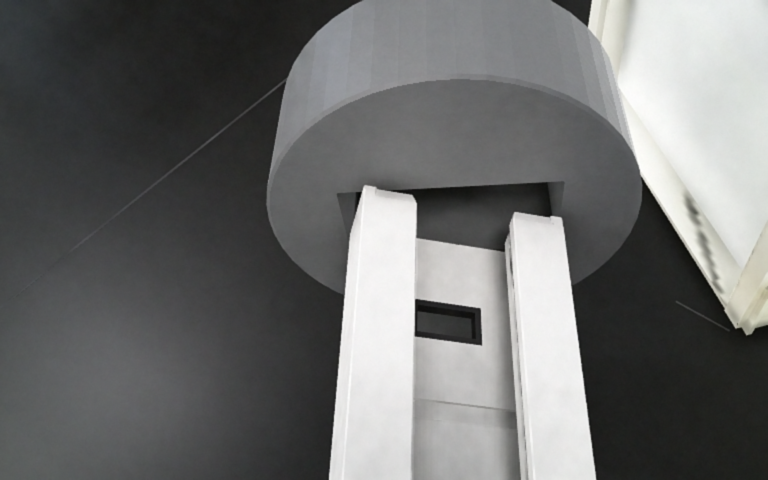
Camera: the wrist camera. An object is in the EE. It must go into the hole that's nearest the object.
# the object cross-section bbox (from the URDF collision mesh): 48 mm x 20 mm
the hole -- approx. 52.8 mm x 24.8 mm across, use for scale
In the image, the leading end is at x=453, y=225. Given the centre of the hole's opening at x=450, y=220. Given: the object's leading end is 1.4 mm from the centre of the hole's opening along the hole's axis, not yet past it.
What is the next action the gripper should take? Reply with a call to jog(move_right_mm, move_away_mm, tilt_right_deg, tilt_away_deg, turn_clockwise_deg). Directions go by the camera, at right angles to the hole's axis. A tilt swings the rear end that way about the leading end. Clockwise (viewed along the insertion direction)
jog(-0.6, -0.1, 1, -2, -18)
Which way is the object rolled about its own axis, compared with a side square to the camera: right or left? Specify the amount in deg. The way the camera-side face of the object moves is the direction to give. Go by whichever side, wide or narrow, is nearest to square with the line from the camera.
17 degrees right
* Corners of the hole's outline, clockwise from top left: x=336, y=193, x=564, y=181, x=556, y=246, x=351, y=255
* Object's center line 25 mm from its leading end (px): x=455, y=314
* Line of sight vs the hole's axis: 51 degrees
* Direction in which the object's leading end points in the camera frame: [0.04, -0.81, 0.58]
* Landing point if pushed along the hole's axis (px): x=453, y=221
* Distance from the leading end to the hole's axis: 0.7 mm
